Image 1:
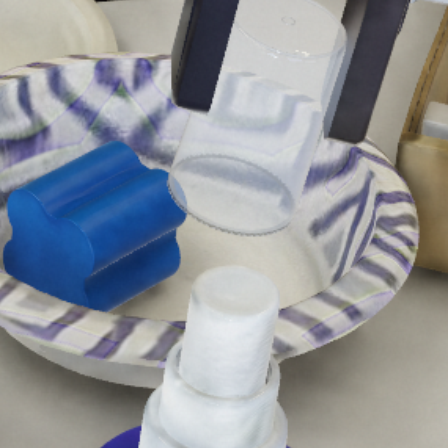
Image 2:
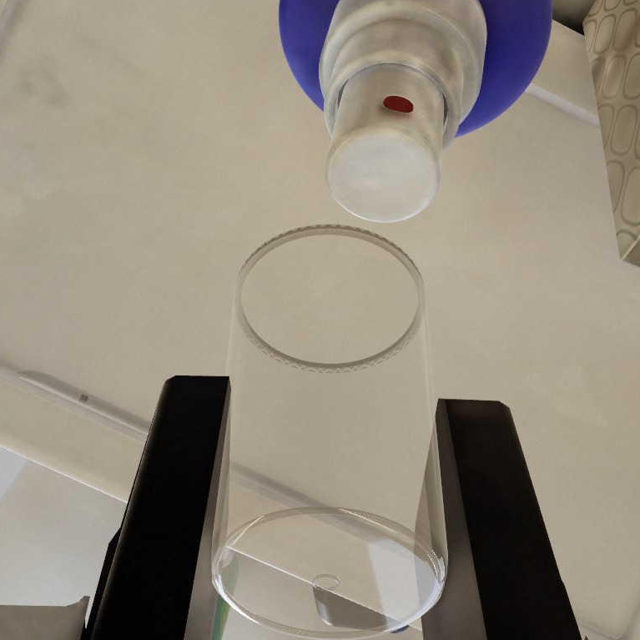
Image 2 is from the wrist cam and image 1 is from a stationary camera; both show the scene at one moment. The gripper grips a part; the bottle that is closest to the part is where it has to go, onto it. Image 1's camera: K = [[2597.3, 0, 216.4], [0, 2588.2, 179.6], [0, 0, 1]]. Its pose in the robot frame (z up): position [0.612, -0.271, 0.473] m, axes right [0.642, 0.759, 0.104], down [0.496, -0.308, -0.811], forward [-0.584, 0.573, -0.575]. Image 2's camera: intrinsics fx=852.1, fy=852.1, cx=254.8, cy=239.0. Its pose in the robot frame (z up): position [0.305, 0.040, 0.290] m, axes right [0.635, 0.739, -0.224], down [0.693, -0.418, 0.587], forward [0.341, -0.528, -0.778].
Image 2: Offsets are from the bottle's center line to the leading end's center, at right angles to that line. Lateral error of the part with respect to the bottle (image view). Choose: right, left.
Left
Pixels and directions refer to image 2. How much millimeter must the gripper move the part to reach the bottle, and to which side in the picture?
3 mm to the right
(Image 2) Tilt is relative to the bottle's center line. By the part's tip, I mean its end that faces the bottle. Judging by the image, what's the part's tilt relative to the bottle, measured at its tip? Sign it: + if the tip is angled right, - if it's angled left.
-9°
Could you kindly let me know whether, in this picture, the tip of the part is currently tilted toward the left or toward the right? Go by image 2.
The tip is tilted toward the left.
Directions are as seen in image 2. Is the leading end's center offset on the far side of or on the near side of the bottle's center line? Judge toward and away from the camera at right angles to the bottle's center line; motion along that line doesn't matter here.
far side
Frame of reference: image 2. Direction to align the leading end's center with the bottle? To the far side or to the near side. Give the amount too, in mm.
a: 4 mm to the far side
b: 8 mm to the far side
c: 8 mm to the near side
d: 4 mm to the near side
d
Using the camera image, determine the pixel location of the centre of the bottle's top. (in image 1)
x=236, y=289
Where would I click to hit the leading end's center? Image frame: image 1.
x=231, y=194
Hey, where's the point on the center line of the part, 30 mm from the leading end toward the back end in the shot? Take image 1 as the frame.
x=277, y=54
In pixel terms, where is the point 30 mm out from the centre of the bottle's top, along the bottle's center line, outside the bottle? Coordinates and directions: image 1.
x=255, y=154
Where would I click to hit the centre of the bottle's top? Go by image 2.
x=380, y=178
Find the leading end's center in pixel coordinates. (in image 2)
x=328, y=301
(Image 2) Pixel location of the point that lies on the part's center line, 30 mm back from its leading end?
x=326, y=514
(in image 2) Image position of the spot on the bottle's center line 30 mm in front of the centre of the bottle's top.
x=351, y=321
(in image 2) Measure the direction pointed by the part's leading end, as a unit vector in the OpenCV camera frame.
[0.08, -0.60, 0.79]
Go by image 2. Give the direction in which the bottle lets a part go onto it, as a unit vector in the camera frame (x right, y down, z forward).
[0.22, -0.59, 0.78]
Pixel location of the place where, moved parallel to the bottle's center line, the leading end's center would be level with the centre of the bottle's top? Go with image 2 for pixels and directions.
x=354, y=195
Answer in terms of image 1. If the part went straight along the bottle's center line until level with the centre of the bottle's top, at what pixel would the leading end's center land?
x=217, y=299
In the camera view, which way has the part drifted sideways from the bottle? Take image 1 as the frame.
To the left
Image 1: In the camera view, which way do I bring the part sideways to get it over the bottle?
To the right
